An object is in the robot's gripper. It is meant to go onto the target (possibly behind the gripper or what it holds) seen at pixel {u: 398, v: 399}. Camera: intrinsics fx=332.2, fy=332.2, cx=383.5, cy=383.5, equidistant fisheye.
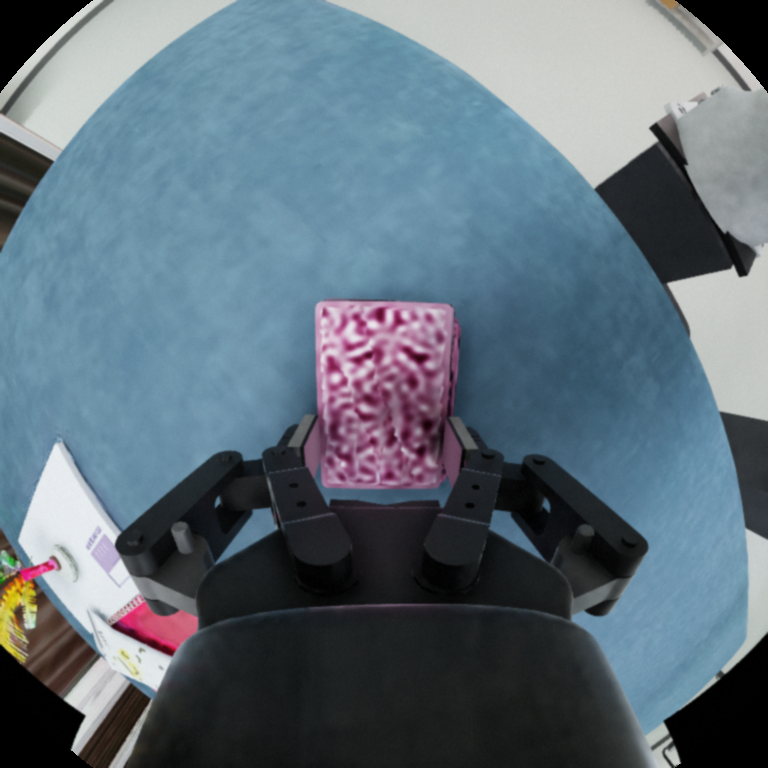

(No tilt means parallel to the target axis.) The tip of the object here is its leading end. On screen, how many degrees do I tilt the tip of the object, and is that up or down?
9°, down
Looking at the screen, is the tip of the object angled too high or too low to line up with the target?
Too high
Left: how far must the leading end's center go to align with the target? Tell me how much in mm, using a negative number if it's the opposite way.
-7.2
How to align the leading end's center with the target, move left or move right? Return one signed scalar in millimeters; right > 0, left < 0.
+7.2
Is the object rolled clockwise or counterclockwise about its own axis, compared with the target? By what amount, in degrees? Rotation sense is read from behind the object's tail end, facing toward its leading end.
Counterclockwise, 1°
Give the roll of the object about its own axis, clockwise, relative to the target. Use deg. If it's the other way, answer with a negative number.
-1
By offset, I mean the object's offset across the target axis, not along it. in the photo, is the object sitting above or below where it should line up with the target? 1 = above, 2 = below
1
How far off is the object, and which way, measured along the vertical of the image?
2.9 mm toward the top
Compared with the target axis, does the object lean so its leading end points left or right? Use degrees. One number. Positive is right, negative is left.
-1
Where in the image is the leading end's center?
(384, 398)
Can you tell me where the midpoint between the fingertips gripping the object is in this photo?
(382, 437)
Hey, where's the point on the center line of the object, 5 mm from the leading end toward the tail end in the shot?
(384, 401)
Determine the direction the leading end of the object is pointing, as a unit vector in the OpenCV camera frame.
[-0.02, -0.24, 0.97]
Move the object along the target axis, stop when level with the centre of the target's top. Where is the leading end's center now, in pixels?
(384, 394)
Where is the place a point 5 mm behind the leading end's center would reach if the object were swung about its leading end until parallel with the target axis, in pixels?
(384, 399)
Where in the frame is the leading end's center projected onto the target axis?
(400, 404)
